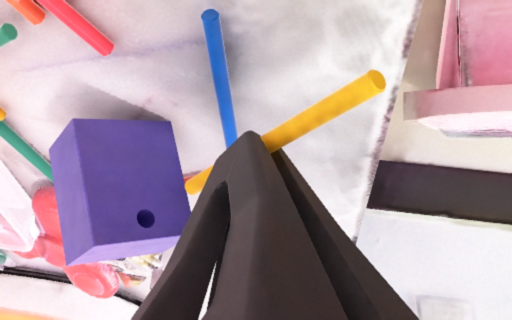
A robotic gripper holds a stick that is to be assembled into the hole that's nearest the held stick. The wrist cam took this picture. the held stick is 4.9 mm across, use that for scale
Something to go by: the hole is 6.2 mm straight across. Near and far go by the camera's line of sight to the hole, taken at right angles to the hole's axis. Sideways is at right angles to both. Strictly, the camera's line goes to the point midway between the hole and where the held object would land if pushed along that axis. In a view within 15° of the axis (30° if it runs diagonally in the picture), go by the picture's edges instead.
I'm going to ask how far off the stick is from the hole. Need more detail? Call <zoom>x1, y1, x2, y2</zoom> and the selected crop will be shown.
<zoom>100, 140, 220, 260</zoom>
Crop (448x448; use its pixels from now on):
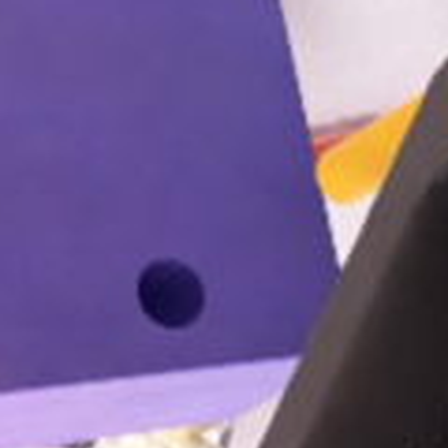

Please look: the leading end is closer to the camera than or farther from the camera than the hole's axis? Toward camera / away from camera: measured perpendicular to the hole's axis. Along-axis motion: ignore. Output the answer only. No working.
Farther

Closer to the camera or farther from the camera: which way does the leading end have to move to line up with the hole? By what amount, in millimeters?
Closer, 8 mm

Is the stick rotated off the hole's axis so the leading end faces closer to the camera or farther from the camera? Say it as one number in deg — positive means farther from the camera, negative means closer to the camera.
3.2

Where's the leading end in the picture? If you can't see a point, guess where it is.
[340, 177]

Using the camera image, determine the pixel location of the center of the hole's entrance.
[171, 293]

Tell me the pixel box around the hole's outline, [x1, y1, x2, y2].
[137, 258, 204, 328]

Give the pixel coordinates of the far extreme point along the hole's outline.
[198, 275]

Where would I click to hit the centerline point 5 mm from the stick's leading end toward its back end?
[371, 160]

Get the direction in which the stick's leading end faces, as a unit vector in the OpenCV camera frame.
[-0.57, 0.31, 0.76]

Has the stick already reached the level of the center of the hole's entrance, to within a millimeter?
No

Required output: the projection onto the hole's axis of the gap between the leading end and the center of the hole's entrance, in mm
19 mm

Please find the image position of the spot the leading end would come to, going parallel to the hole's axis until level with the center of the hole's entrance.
[235, 249]

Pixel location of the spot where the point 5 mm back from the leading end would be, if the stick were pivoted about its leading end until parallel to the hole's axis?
[372, 156]

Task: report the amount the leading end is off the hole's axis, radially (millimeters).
8 mm
